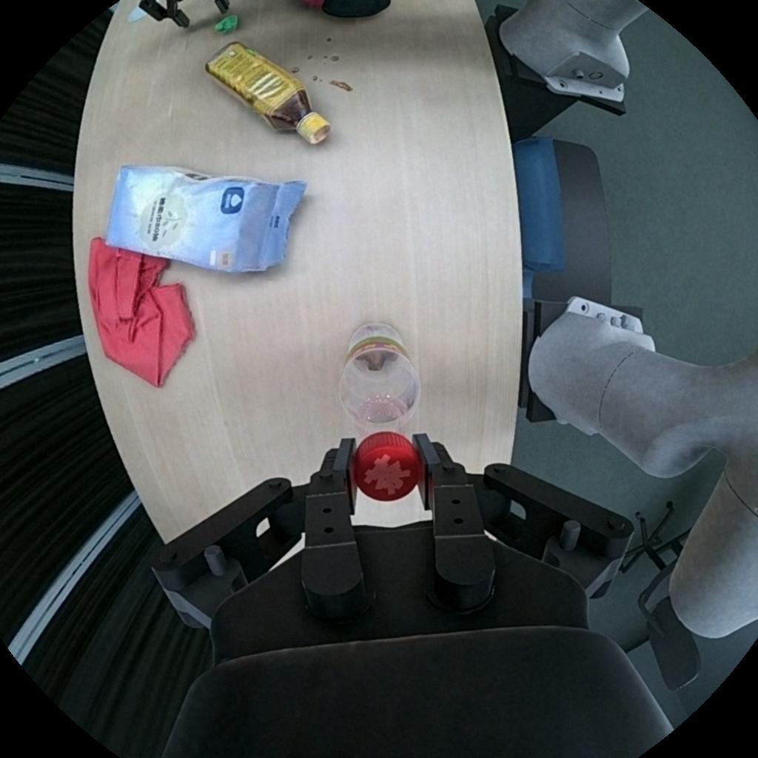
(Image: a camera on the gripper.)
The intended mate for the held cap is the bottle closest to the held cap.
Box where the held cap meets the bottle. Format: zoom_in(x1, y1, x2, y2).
zoom_in(340, 420, 450, 530)
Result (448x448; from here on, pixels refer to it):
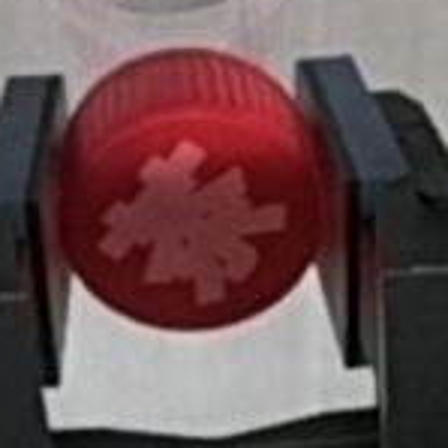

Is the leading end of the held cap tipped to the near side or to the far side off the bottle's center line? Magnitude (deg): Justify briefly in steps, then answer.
If it were straight, the held cap would be seen about 33° from end-on
It's seen about 26° from end-on
Its rear end leans 33 - 26 = 7° to the near side, so its leading end points to the far side
Answer: far side, 7°

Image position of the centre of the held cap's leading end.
[186, 161]

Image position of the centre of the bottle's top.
[178, 53]

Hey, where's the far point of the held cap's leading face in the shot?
[194, 267]

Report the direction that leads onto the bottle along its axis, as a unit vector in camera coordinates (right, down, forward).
[-0.02, -0.32, 0.95]

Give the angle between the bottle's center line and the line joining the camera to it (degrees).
28°

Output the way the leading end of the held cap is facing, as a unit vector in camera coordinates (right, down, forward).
[-0.02, -0.20, 0.98]

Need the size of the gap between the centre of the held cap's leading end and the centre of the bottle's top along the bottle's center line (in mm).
26.9 mm

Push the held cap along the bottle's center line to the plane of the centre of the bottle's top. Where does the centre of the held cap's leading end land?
[177, 53]
